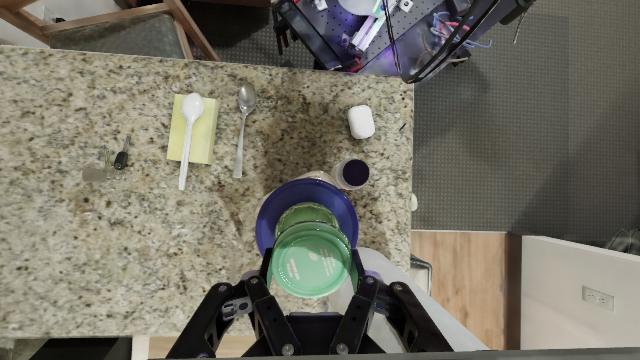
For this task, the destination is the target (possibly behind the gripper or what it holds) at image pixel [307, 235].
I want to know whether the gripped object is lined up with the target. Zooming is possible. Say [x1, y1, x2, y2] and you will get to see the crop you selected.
[220, 170, 380, 330]
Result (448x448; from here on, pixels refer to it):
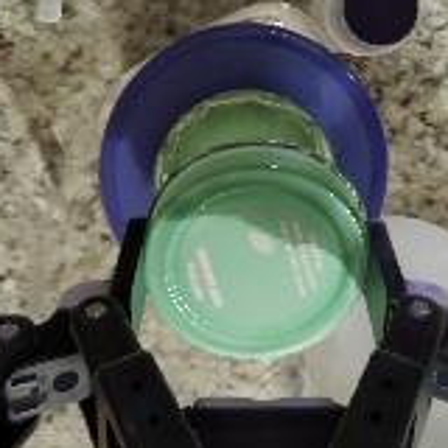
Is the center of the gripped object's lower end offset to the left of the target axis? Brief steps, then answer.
Leading end at [256, 239], target at [245, 183]
Gap along the axis ≈ 25.8 mm
Pushed straight on, it lands at [253, 216]
Its miss has a component of 7.9 px right
Scale that way ≈ 2.73 px/mm
Offset = 7.9 / 2.73 = 2.9 mm
Answer: No
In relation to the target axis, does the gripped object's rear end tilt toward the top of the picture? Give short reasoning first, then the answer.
Leading end at [256, 239]
10 mm back along its center line: [257, 258]
If it were straight, that would be at [258, 249]
The difference has a component of 9.9 px toward the bottom of the picture
At about 3.27 px/mm, that's 9.9 / 3.27 = 3.0 mm
Its rear end leans asin(3.0 / 10) = 17° that way, so its leading end points toward the top of the picture
Answer: No
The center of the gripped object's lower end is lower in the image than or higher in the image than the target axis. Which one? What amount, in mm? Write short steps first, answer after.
Leading end at [256, 239], target at [245, 183]
Gap along the axis ≈ 25.8 mm
Pushed straight on, it lands at [253, 216]
Its miss has a component of 33.1 px toward the bottom of the picture
Scale that way ≈ 2.75 px/mm
Offset = 33.1 / 2.75 = 12.0 mm
Answer: 12.0 mm lower
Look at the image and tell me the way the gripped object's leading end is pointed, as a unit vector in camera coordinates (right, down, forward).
[-0.05, -0.28, 0.96]
